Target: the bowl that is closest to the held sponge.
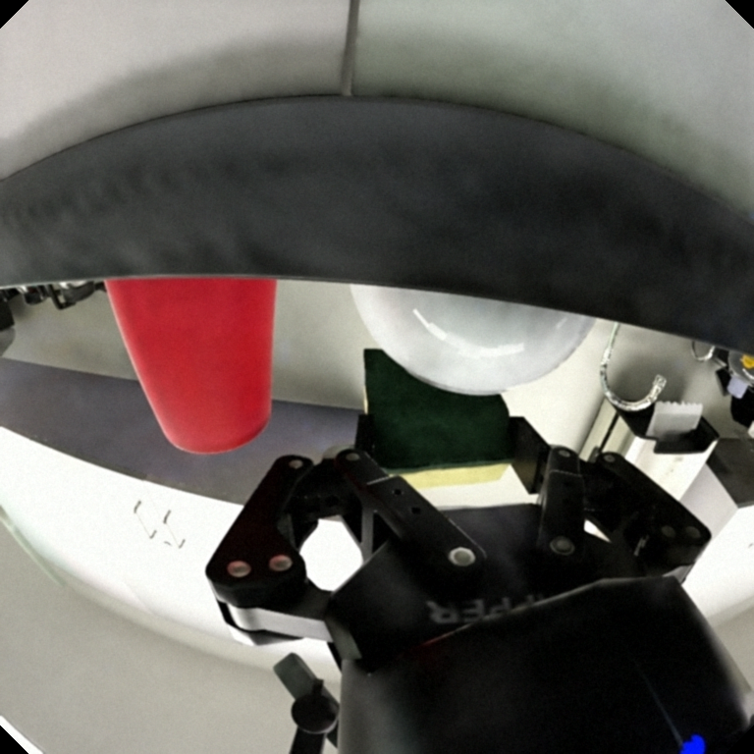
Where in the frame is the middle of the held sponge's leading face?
(437, 396)
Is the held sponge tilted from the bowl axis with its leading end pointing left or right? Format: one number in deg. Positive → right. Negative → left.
3
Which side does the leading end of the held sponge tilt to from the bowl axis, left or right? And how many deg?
3° right
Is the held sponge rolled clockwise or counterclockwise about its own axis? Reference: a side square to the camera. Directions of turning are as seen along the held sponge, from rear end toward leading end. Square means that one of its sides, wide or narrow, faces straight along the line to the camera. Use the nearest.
Clockwise
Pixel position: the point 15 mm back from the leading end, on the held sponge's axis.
(432, 415)
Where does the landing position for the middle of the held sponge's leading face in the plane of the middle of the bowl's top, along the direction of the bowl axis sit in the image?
(443, 363)
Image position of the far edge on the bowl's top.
(463, 337)
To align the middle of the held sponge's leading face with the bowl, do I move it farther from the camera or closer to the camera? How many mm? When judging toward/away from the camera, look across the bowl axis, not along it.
7 mm farther
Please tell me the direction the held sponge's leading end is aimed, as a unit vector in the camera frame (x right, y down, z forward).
[0.04, -0.70, -0.71]
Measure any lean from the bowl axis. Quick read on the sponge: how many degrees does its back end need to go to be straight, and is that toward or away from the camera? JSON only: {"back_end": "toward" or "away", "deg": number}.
{"back_end": "toward", "deg": 16}
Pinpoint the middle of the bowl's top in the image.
(460, 360)
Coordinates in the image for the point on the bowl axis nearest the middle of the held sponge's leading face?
(453, 392)
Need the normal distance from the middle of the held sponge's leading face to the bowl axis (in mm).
10
